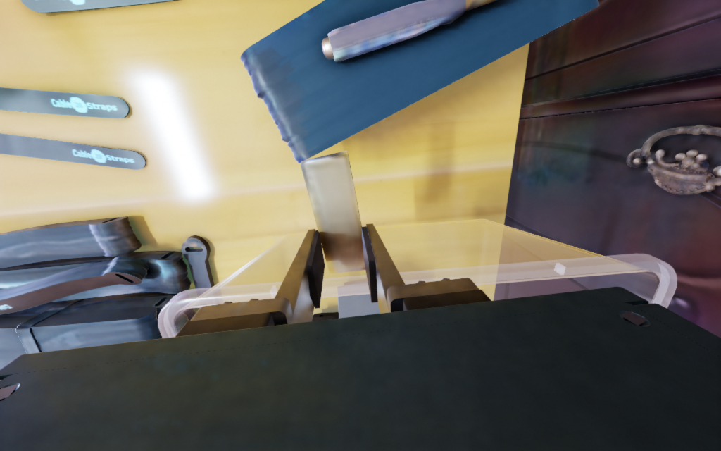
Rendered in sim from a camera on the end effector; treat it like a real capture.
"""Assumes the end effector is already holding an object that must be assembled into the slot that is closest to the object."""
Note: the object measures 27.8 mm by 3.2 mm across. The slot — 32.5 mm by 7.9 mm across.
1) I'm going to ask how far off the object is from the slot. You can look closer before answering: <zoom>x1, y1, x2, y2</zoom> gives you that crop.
<zoom>210, 120, 460, 370</zoom>
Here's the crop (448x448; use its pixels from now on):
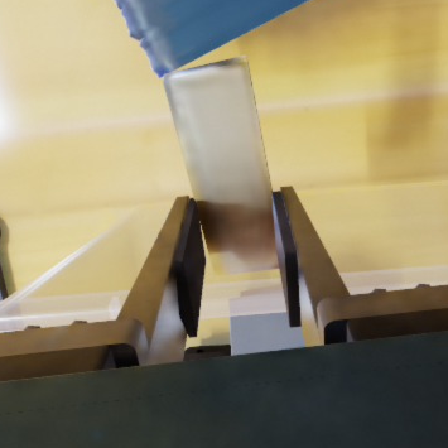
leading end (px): (250, 270)
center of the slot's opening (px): (276, 357)
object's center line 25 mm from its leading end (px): (240, 225)
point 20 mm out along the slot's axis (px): (270, 341)
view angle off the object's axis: 38°
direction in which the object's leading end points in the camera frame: [0.11, 0.74, 0.66]
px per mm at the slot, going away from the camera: 1.9
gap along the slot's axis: 78.3 mm
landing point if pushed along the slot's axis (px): (280, 350)
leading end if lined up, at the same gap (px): (245, 278)
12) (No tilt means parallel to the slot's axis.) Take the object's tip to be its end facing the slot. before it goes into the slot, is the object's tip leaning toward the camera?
yes
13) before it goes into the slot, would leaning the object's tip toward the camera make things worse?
yes
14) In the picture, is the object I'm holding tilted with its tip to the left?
Yes
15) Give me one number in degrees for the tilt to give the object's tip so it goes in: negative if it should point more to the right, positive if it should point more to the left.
-5°
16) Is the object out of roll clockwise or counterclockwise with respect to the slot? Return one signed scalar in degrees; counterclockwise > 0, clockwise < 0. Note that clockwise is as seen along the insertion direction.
0
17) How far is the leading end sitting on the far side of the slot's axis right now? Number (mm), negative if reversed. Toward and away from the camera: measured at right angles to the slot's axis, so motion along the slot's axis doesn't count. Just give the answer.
2.7
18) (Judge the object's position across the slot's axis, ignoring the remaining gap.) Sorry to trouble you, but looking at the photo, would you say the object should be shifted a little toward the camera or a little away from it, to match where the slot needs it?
toward
